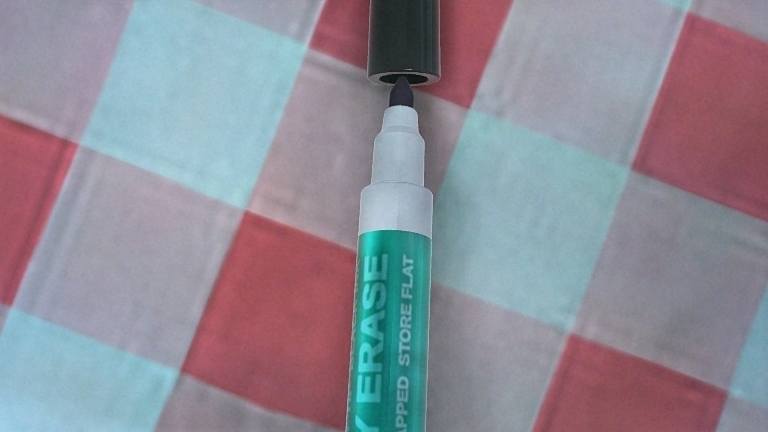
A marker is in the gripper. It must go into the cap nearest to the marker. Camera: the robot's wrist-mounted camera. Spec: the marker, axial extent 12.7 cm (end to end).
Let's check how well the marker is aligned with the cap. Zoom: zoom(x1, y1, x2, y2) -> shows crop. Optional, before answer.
zoom(280, 50, 450, 220)
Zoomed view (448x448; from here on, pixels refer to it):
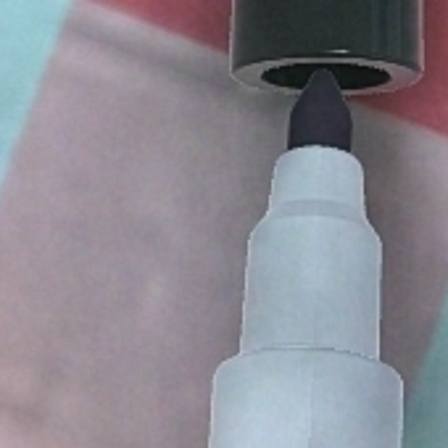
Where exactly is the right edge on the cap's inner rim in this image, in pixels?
(390, 77)
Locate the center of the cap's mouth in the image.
(325, 77)
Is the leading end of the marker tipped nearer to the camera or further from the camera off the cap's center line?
further
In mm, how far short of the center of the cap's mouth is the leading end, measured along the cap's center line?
1.1 mm
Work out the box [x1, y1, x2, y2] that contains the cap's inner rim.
[261, 63, 390, 90]
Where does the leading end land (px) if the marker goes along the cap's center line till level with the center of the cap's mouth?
(323, 58)
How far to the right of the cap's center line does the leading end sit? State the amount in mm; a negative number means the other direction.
-0.2
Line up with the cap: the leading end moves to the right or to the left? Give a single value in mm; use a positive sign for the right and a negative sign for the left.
0.2
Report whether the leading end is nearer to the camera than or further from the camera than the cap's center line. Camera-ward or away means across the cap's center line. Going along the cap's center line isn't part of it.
nearer
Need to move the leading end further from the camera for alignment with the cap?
yes
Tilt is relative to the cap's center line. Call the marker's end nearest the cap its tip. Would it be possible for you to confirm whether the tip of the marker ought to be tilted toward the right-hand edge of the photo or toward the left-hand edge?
It ought to be tilted toward the left-hand edge.
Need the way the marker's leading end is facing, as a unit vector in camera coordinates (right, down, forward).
[0.05, -0.95, 0.30]
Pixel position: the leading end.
(323, 72)
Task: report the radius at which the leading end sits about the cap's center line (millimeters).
7.1 mm
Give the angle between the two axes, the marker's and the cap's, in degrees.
16 degrees
